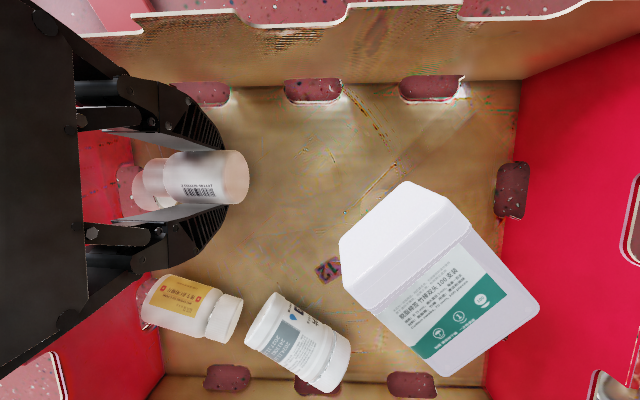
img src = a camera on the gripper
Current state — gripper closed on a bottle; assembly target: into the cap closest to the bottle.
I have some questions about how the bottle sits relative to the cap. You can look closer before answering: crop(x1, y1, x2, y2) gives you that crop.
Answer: crop(70, 90, 280, 300)
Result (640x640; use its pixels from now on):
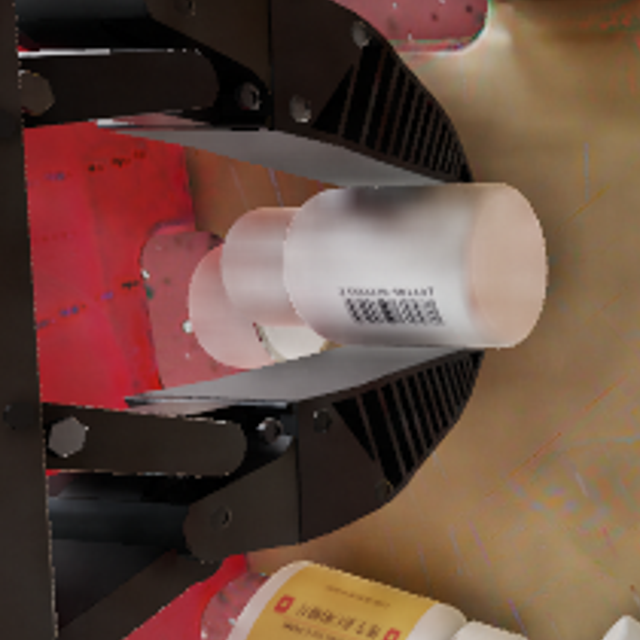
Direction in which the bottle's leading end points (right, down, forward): [-0.98, -0.01, 0.20]
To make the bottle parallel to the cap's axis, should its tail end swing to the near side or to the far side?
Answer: Far side
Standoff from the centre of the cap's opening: 3.1 mm
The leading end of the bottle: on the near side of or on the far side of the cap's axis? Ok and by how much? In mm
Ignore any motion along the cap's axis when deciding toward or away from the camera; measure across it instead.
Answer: 12.3 mm to the near side
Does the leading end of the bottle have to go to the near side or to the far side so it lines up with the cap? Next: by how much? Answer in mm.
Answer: 12.3 mm to the far side
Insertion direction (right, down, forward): [-1.00, 0.01, 0.06]
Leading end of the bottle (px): (273, 268)
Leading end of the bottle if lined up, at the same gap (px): (310, 304)
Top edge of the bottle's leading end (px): (270, 208)
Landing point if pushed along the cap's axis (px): (259, 268)
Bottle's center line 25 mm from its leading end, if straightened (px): (383, 266)
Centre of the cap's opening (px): (298, 304)
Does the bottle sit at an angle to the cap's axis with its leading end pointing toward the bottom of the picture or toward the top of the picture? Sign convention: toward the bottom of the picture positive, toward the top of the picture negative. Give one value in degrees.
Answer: 0
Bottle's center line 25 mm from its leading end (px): (373, 267)
